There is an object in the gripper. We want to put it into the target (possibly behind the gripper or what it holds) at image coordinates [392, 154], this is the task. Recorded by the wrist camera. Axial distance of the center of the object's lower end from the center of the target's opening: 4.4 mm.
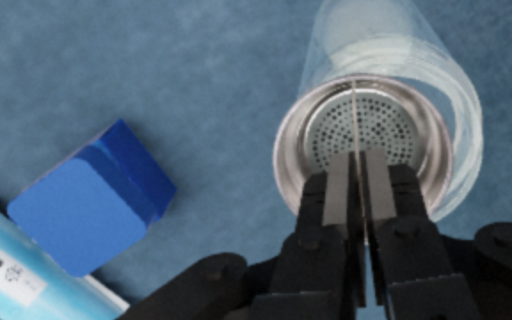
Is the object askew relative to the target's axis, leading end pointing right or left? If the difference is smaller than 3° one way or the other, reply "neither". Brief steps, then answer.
Leading end at (362, 146)
10 mm back along its center line: (363, 157)
If it were straight, that would be at (364, 159)
The difference has a component of 0.4 px left
At about 3.41 px/mm, that's 0.4 / 3.41 = 0.1 mm
Its back end leans asin(0.1 / 10) = 1° that way, so its leading end points right
=> neither
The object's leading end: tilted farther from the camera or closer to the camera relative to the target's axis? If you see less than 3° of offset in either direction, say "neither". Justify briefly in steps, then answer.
If it were straight, the object would be seen about 24° from end-on
It's seen about 19° from end-on
Its back end leans 24 - 19 = 5° closer to the camera, so its leading end points farther from the camera
=> Farther
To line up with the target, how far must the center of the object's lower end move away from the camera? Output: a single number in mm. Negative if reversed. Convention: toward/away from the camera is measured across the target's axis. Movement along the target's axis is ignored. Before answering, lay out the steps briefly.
Leading end at (362, 146), target at (392, 154)
Gap along the axis ≈ 4.4 mm
Pushed straight in, it lands at (362, 140)
Its miss has a component of 18.9 px closer to the camera
Scale that way ≈ 2.88 px/mm
Offset = 18.9 / 2.88 = 6.6 mm
=> 6.6
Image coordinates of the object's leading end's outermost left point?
(293, 156)
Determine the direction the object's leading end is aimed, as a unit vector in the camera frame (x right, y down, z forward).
[0.00, -0.24, 0.97]
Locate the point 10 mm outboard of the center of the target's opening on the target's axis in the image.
(395, 168)
